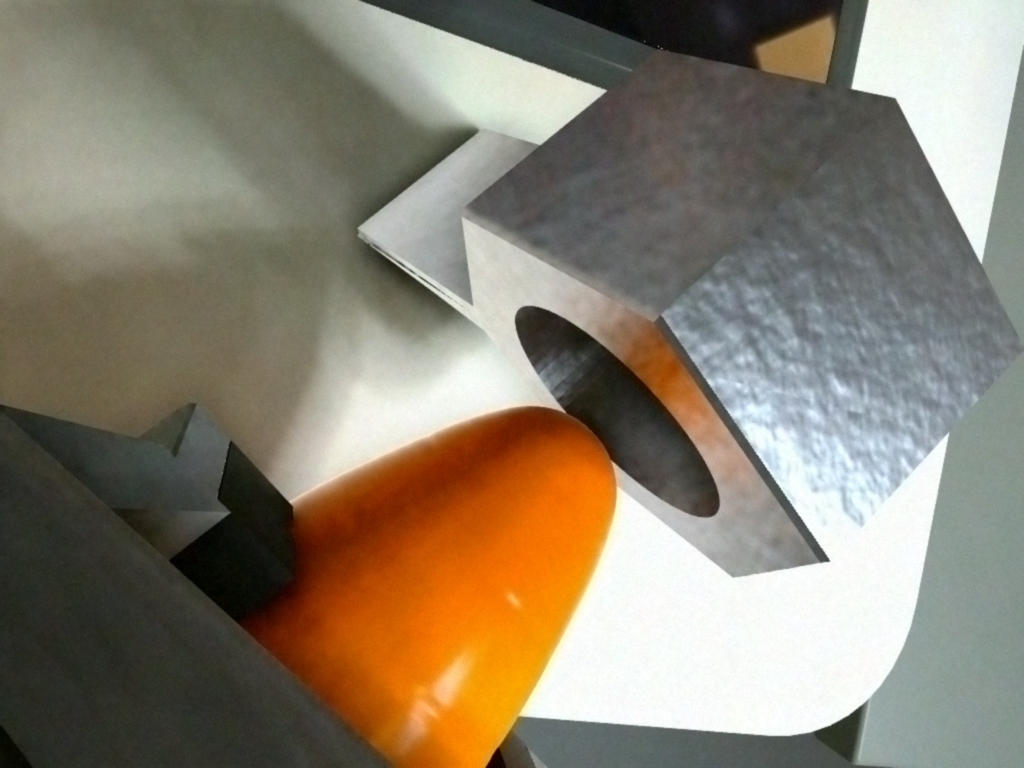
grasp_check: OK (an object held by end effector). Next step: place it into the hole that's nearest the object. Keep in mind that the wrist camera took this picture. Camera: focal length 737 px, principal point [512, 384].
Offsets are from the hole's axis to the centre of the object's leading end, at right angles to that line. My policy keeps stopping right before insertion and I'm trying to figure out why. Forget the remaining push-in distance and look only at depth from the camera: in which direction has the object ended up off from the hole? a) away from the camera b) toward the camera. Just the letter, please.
a
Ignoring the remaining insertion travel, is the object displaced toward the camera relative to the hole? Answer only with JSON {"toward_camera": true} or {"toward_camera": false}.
{"toward_camera": false}
